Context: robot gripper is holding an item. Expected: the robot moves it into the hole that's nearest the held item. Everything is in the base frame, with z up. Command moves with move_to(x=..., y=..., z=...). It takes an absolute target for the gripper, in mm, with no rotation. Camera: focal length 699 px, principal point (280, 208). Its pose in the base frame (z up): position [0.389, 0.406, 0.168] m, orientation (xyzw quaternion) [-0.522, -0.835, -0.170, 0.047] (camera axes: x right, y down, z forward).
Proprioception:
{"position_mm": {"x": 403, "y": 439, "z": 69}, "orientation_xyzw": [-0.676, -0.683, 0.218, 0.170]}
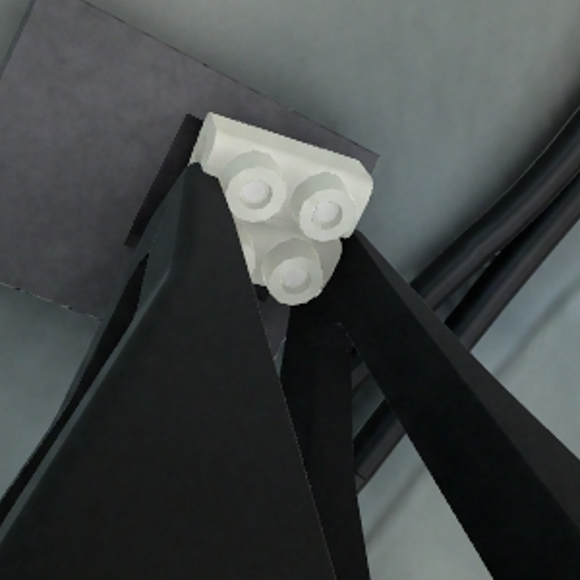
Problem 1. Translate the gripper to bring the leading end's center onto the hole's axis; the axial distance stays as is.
move_to(x=408, y=437, z=69)
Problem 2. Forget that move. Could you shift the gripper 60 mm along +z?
move_to(x=403, y=439, z=129)
